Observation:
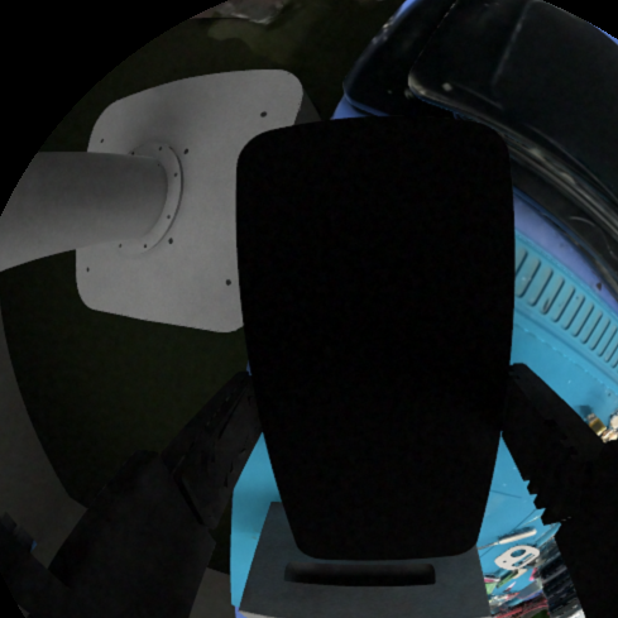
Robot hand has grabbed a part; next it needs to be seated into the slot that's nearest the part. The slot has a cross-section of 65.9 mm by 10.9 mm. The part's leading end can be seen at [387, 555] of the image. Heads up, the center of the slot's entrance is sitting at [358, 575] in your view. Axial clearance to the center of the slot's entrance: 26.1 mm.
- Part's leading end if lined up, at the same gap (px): [350, 547]
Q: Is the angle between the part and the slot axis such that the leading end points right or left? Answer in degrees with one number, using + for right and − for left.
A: -1
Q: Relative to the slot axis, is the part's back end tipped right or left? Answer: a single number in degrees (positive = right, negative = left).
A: 1
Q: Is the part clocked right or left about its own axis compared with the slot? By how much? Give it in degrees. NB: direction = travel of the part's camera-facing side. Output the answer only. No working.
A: 0°
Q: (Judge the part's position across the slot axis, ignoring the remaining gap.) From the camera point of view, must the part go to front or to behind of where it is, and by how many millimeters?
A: To behind, 5.5 mm
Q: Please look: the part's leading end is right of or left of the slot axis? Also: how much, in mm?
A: 12.4 mm right
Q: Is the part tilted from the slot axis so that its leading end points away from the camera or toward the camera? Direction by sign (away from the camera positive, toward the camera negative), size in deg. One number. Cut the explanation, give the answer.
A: -9
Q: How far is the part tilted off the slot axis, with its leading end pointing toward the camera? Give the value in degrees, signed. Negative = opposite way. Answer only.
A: 9
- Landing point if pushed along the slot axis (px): [388, 582]
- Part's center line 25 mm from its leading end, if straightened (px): [385, 515]
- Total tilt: 9°
